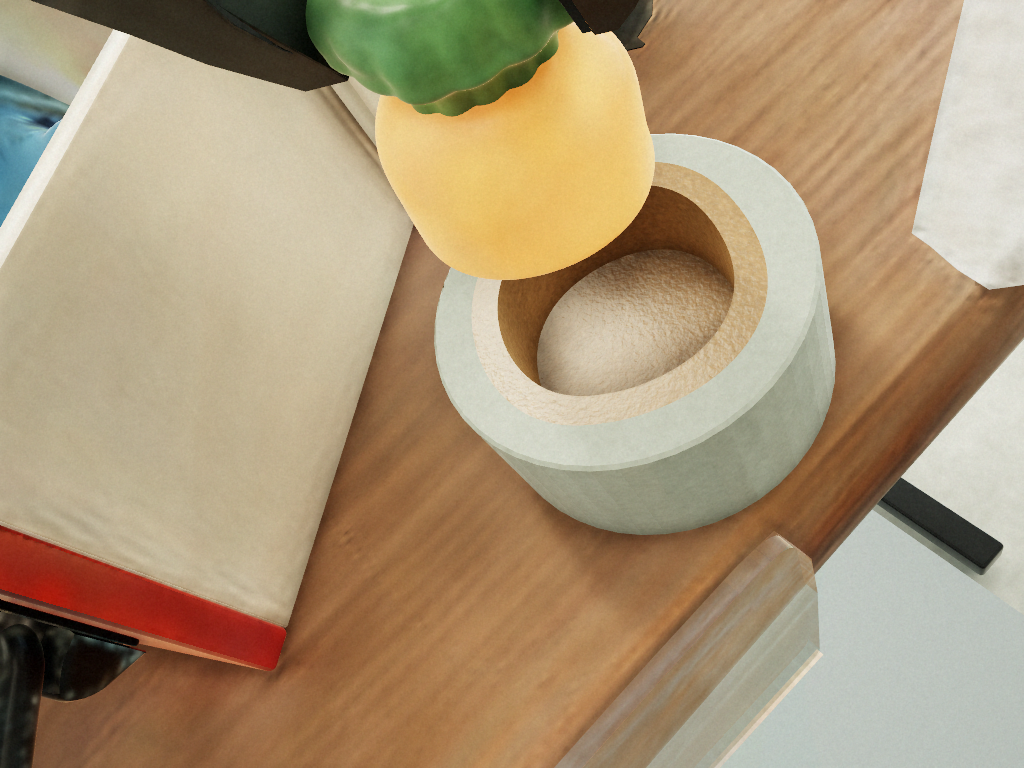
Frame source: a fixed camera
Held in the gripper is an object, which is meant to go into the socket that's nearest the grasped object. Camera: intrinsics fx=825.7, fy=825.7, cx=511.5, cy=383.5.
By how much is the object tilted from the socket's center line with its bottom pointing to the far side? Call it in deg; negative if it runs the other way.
8

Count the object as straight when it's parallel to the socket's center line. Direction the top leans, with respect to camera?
Toward the camera.

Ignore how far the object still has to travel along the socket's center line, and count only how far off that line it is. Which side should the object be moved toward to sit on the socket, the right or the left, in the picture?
right

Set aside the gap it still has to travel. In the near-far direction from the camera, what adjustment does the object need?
Move it nearer the camera.

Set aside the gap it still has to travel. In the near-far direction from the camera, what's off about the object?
It's too far from the camera.

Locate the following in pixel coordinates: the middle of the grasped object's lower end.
(530, 171)

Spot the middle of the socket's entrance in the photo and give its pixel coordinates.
(609, 284)

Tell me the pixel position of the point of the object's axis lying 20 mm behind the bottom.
(489, 78)

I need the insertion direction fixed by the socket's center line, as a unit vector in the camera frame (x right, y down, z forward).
[0.38, 0.46, 0.80]

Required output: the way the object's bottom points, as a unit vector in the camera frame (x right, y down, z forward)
[0.29, 0.38, 0.88]

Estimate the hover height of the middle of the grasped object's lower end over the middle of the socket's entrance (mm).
24

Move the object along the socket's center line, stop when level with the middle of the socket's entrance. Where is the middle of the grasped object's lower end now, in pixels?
(580, 262)

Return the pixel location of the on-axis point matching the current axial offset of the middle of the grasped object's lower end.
(562, 193)

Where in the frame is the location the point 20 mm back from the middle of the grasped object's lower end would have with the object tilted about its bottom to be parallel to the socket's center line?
(475, 70)
